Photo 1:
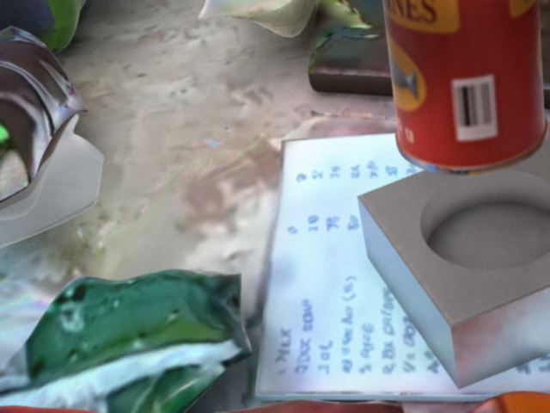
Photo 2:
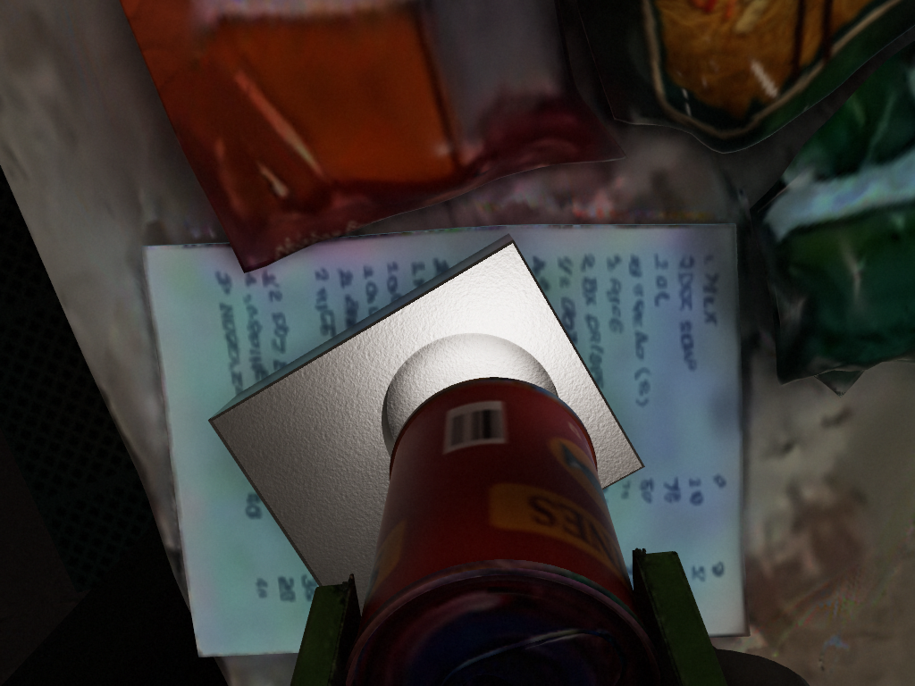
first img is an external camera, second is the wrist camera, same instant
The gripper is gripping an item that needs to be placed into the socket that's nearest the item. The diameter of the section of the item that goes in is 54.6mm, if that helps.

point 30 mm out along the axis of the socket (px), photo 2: [471, 452]
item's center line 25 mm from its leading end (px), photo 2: [495, 521]
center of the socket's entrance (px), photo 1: [494, 218]
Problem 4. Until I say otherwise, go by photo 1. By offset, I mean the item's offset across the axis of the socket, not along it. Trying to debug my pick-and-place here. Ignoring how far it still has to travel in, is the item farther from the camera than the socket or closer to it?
Farther
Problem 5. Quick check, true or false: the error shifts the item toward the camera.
False
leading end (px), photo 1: [471, 135]
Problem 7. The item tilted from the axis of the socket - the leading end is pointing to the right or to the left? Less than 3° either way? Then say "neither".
neither
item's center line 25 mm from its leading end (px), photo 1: [466, 74]
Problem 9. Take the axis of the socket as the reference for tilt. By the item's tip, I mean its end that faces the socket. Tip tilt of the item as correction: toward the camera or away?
As correction, the tip should be tilted 8° away from the camera.
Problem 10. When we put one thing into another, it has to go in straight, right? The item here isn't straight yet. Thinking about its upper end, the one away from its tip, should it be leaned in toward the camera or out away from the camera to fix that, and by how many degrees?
In toward the camera, 8 degrees.
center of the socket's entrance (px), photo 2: [471, 421]
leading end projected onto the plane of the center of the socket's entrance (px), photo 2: [490, 430]
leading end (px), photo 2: [492, 472]
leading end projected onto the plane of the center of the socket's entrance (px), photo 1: [479, 213]
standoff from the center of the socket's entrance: 37.9 mm
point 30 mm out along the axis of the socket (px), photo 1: [488, 157]
